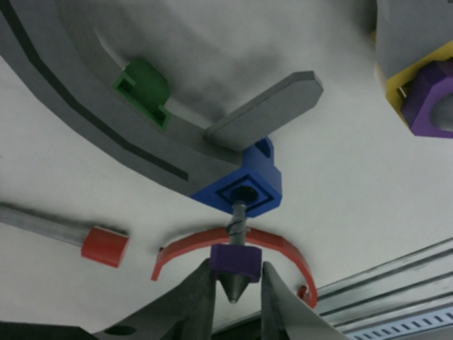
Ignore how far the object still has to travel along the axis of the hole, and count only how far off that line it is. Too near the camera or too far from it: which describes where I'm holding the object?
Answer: Too far from it.

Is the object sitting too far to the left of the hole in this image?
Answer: Yes

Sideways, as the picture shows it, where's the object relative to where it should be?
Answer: Too far left

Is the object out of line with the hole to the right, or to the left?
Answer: left

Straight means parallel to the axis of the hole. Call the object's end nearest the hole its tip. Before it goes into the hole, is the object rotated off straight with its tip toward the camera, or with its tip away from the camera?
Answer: It's rotated with its tip toward the camera.
